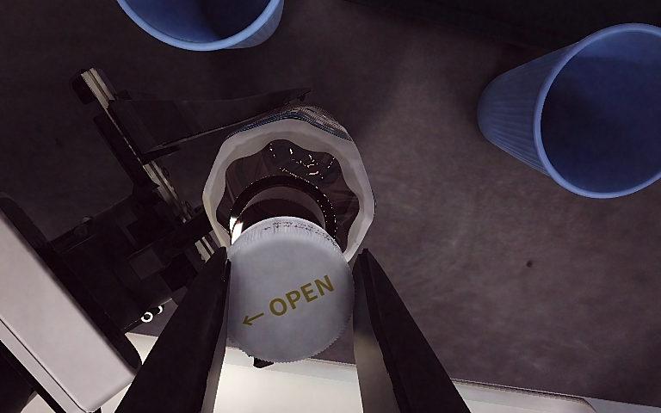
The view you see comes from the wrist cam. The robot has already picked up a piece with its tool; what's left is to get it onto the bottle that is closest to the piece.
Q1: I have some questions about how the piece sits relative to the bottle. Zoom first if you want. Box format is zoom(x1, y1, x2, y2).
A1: zoom(180, 130, 430, 380)
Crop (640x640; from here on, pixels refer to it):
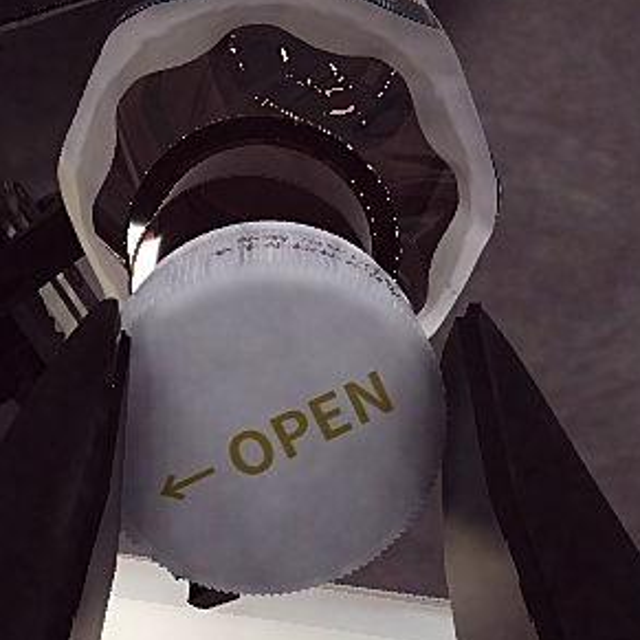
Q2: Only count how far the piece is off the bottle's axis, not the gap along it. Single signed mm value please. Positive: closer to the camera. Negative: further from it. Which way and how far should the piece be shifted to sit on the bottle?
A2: 5.4
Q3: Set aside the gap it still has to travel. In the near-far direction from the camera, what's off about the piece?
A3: It's too far from the camera.
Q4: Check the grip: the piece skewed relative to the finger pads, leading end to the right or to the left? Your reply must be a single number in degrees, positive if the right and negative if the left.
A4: -1
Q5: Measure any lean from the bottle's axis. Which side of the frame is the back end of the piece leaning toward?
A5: Right
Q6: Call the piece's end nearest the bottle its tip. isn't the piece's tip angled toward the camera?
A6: no
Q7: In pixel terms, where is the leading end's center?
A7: (267, 371)
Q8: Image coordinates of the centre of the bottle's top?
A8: (250, 293)
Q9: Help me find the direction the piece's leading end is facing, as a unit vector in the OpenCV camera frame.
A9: [-0.14, -0.19, 0.97]
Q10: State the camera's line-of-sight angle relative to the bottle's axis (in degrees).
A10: 22°
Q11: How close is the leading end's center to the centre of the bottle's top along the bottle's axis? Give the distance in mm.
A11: 5.4 mm
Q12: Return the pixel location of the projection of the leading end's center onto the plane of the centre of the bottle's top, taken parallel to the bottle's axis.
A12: (272, 348)
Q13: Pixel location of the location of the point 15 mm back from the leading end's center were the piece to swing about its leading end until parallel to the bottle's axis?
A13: (252, 450)
